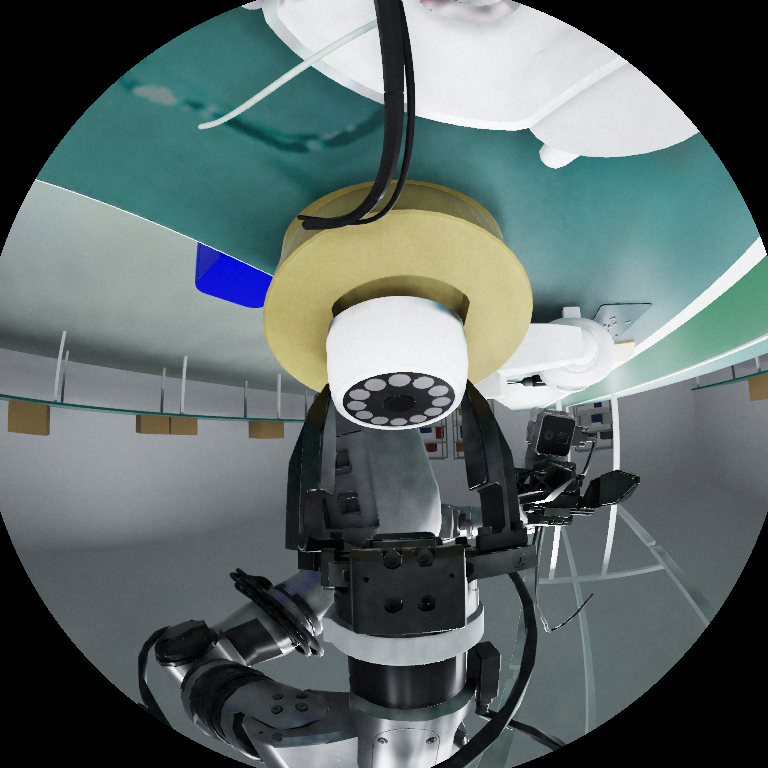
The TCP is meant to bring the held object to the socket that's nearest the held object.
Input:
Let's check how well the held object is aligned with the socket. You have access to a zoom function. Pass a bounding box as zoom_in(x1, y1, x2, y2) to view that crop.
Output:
zoom_in(270, 180, 570, 480)
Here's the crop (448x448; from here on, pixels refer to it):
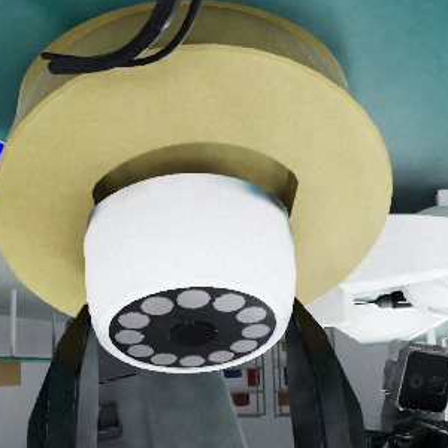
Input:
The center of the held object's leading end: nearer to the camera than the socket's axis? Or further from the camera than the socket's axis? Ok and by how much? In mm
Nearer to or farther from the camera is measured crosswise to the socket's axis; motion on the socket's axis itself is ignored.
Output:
7 mm further
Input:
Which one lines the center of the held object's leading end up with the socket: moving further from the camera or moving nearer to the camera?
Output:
nearer
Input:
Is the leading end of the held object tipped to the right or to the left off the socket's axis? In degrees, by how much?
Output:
1 degree right
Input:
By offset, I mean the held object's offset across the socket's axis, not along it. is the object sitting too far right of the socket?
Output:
no
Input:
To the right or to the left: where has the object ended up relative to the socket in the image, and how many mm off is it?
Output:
To the left, 4 mm
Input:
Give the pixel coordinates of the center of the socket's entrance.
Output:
(196, 241)
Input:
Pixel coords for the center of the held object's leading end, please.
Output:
(187, 262)
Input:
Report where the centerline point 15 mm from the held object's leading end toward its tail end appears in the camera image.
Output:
(190, 297)
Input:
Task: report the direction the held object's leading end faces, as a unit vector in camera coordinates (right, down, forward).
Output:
[-0.03, -0.84, 0.54]
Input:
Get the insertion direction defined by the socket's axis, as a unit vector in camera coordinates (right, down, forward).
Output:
[-0.04, -0.84, 0.54]
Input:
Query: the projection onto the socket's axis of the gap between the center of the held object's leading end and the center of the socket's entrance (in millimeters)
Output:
3
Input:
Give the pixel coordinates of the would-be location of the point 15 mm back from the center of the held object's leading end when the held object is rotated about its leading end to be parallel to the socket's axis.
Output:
(190, 297)
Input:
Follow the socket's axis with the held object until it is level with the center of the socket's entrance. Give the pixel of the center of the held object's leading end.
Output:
(187, 254)
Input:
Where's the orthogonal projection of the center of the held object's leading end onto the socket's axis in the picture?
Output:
(196, 248)
